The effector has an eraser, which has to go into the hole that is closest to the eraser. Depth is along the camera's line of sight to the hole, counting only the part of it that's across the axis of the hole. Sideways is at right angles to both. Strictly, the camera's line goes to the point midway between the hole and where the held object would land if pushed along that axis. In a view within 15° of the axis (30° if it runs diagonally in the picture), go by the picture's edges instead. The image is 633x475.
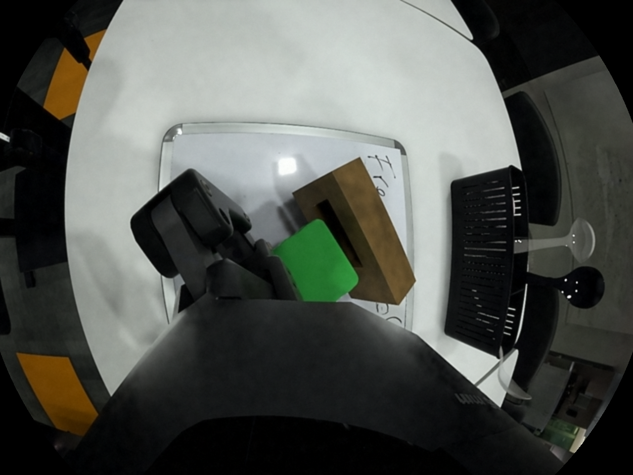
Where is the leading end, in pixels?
(336, 249)
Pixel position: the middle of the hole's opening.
(337, 236)
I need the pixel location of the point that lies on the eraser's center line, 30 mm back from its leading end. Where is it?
(303, 273)
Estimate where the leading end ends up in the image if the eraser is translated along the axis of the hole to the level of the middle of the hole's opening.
(343, 243)
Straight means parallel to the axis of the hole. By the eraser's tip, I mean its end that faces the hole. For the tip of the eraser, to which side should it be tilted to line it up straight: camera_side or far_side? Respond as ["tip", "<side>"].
["tip", "far_side"]
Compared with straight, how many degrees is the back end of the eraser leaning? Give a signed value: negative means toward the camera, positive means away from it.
+17°
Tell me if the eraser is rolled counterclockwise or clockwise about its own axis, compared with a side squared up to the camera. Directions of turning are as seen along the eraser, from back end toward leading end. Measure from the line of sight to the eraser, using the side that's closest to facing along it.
Clockwise
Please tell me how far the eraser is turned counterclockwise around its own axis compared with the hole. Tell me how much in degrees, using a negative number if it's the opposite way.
+4
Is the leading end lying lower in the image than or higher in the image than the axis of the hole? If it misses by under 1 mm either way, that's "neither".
Lower
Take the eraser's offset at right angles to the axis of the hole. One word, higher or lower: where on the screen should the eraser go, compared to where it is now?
higher
